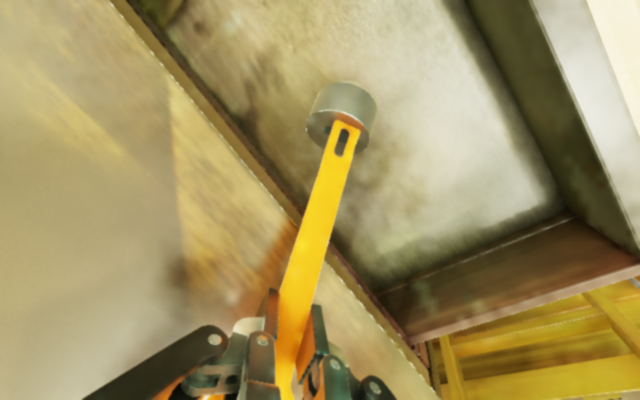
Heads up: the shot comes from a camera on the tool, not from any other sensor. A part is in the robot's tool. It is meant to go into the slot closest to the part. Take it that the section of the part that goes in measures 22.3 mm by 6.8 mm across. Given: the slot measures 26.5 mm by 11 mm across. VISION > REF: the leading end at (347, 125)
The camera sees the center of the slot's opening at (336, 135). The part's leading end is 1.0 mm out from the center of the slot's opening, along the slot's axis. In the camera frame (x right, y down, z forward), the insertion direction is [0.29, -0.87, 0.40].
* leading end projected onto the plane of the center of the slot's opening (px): (347, 124)

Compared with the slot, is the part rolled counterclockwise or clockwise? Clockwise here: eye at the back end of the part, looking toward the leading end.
counterclockwise
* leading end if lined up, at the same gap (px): (336, 136)
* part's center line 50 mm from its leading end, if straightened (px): (330, 178)

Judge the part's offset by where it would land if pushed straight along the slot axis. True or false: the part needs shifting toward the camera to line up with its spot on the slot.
False

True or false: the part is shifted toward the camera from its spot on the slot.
True
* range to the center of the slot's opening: 23.1 cm

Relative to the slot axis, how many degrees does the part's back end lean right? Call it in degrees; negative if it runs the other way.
1
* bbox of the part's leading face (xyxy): [335, 118, 360, 132]
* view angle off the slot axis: 52°
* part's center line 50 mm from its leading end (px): (331, 178)
